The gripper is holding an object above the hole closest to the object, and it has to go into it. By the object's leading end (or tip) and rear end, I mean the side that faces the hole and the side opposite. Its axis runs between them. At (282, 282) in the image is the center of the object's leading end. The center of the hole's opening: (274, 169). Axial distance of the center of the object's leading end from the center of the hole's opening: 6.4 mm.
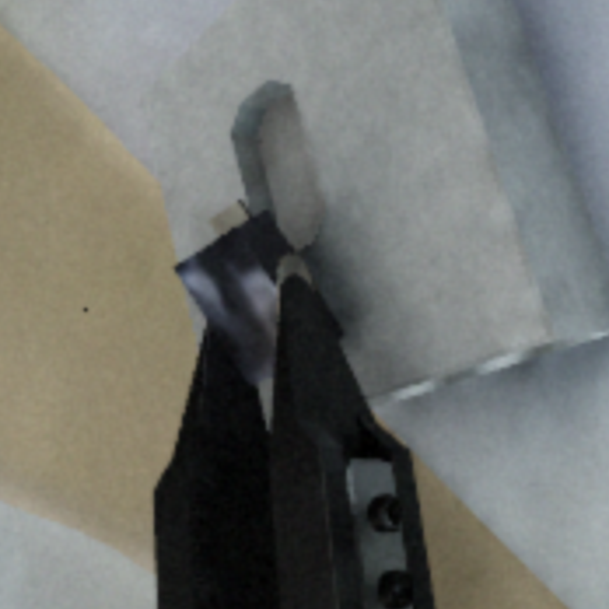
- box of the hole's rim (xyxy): [231, 81, 324, 257]
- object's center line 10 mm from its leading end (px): (252, 305)
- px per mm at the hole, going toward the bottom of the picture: 5.0
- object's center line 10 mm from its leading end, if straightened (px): (241, 283)
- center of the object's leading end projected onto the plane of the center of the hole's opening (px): (306, 281)
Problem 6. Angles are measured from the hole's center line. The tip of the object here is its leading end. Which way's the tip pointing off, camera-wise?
Away from the camera.
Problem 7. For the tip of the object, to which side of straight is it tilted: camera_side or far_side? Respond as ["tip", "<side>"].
["tip", "far_side"]
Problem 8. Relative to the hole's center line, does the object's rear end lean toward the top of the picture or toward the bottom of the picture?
down
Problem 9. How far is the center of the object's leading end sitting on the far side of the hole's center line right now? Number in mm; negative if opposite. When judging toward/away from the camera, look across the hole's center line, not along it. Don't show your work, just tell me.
-10.8
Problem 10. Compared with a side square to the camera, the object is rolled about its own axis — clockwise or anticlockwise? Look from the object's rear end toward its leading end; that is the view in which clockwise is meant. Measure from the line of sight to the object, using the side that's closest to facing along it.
clockwise
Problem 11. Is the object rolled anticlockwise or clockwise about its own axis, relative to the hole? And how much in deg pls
0°
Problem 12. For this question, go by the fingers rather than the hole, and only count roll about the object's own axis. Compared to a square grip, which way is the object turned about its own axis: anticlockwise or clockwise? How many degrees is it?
anticlockwise, 1°
